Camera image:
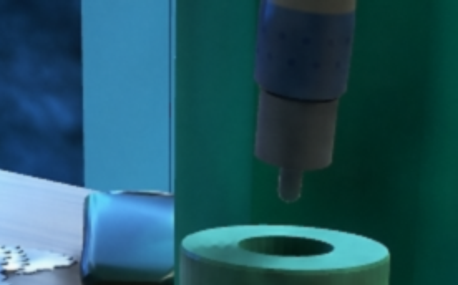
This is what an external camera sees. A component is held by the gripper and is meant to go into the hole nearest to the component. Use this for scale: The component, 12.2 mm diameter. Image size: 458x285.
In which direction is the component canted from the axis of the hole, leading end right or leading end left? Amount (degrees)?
4° left

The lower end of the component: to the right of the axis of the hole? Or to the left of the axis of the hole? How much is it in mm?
0 mm

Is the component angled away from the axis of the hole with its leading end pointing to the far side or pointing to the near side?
far side

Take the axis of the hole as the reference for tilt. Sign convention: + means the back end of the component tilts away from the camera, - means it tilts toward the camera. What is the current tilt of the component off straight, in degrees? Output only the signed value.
-10
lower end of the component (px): [288, 201]
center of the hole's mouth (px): [286, 245]
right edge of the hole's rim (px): [334, 248]
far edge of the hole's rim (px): [286, 235]
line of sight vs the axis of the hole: 78°
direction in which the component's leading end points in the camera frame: [-0.16, 0.87, 0.47]
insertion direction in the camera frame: [-0.07, 0.95, 0.32]
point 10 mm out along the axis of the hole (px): [288, 174]
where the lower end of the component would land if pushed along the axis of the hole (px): [287, 248]
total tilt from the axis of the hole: 11°
